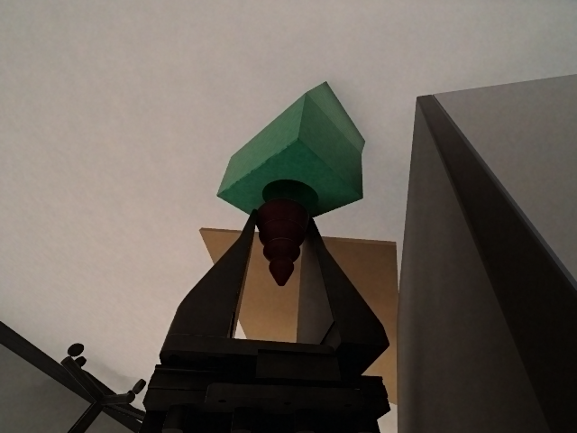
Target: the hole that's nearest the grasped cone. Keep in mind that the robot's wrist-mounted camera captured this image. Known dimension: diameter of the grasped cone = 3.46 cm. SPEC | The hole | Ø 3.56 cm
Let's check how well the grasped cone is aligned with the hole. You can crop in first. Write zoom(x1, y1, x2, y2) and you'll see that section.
zoom(200, 150, 400, 350)
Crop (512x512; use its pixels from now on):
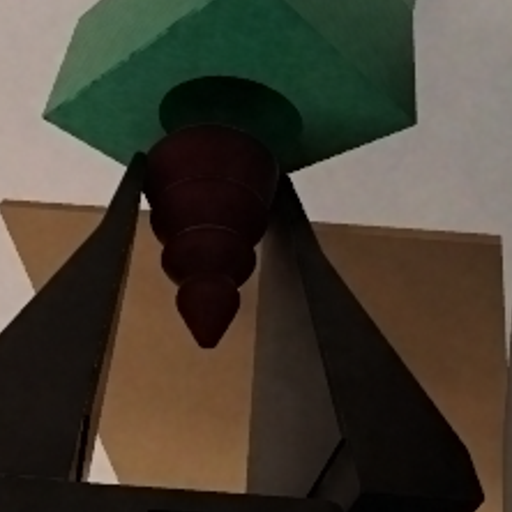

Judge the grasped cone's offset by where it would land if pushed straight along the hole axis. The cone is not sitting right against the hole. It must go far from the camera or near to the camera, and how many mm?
Near to the camera, by 11 mm.

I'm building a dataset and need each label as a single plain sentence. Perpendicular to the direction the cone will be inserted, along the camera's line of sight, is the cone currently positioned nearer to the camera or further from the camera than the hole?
It is positioned further from the camera.

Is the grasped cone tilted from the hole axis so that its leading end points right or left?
Left

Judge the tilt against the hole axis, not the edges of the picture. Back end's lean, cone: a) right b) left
a

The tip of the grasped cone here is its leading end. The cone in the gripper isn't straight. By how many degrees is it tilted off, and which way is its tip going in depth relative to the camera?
13°, tip away from the camera

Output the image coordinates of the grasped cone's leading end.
(210, 161)

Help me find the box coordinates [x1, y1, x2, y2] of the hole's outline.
[159, 76, 303, 164]

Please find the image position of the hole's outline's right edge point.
(301, 137)

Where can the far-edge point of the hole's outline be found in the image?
(223, 163)

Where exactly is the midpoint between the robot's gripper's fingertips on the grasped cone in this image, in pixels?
(211, 181)

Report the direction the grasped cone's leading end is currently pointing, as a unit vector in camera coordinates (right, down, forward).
[-0.01, -0.72, 0.70]

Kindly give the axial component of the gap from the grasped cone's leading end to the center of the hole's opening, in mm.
4 mm

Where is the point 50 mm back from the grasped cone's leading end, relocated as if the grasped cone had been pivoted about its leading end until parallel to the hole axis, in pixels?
(174, 356)

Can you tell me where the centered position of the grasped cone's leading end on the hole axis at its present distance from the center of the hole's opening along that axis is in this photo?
(228, 139)

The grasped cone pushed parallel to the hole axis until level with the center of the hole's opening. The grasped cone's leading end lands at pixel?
(212, 147)

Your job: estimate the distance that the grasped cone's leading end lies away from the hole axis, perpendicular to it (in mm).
12 mm
